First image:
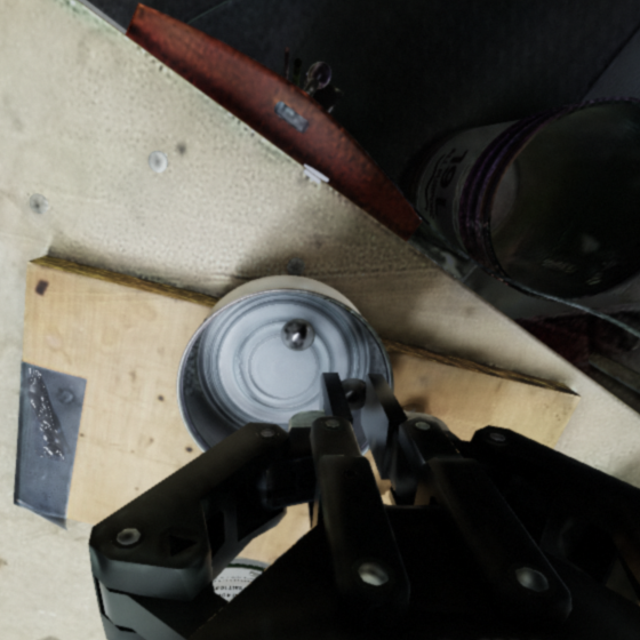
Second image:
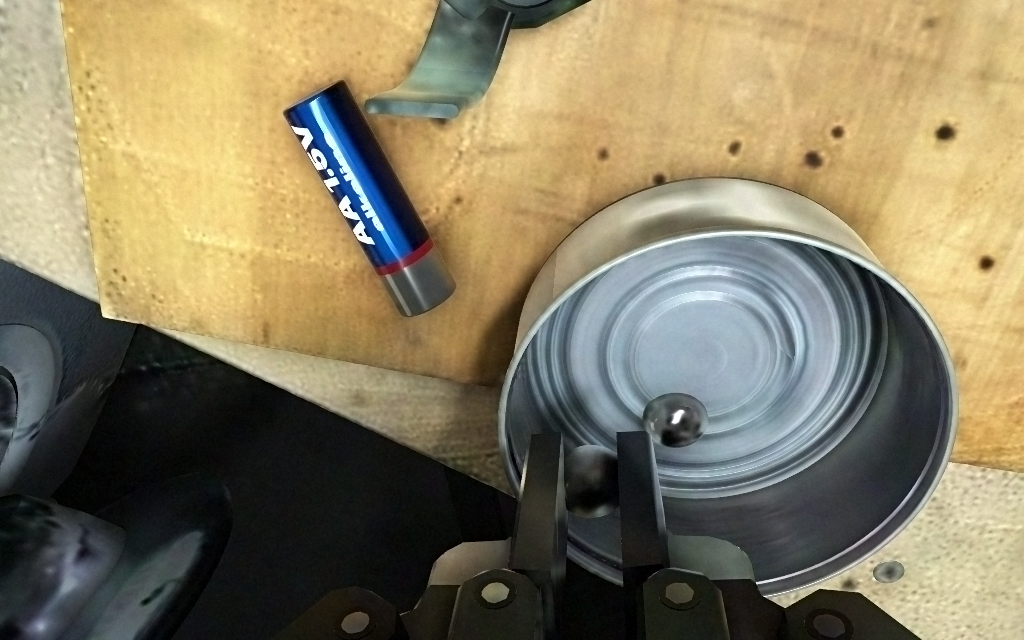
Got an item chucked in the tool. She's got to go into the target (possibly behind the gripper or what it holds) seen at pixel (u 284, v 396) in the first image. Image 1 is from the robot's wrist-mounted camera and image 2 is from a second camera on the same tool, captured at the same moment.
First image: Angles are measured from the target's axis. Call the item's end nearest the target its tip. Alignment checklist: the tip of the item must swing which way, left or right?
left
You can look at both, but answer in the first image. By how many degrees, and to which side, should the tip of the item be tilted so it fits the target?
2° to the left
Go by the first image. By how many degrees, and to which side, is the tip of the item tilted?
2° to the right
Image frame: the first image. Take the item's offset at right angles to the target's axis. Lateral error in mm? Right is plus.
25 mm
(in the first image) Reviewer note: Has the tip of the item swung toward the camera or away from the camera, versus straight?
The tip has swung 11° toward the camera.
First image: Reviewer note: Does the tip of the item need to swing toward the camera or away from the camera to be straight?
The tip needs to swing 11° away from the camera.
